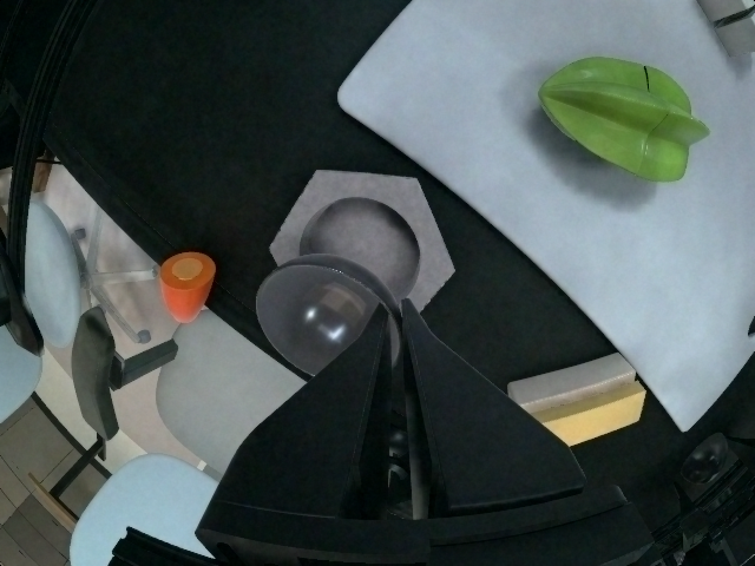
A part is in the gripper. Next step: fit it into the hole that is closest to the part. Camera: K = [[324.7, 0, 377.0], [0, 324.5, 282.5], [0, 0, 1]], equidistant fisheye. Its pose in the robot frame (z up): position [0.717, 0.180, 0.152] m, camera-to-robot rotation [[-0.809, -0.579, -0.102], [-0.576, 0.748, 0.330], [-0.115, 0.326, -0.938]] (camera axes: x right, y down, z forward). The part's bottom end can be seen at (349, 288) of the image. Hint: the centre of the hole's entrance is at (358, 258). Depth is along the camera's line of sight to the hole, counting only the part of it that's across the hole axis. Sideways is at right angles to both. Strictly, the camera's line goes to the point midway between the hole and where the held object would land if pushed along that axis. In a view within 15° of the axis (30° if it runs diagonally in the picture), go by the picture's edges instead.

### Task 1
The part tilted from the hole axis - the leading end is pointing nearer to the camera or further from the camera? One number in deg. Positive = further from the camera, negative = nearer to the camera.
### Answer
-16
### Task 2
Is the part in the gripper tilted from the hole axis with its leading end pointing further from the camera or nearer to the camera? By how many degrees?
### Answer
16 degrees nearer
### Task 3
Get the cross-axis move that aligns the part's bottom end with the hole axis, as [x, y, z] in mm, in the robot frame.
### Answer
[4.0, -10.2, 0.0]
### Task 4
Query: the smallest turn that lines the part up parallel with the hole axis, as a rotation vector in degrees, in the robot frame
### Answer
[16, 1, 0]
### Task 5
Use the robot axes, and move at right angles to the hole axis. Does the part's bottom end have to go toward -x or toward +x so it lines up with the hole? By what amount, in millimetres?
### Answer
4.0 mm +x
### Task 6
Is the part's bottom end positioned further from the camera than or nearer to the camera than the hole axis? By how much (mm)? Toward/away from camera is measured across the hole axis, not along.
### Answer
10.4 mm further
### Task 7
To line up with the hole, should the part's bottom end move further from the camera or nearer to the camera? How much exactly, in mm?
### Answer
10.4 mm nearer
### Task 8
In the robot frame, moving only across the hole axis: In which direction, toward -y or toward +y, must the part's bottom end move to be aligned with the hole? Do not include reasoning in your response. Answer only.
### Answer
-y
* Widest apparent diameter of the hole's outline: 124 px
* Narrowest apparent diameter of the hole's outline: 114 px
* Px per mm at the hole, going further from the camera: 2.5
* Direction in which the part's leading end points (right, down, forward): [0.26, -0.54, 0.80]
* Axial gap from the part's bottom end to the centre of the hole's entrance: 4.8 mm
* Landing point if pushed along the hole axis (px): (352, 284)
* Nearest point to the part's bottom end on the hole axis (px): (355, 262)
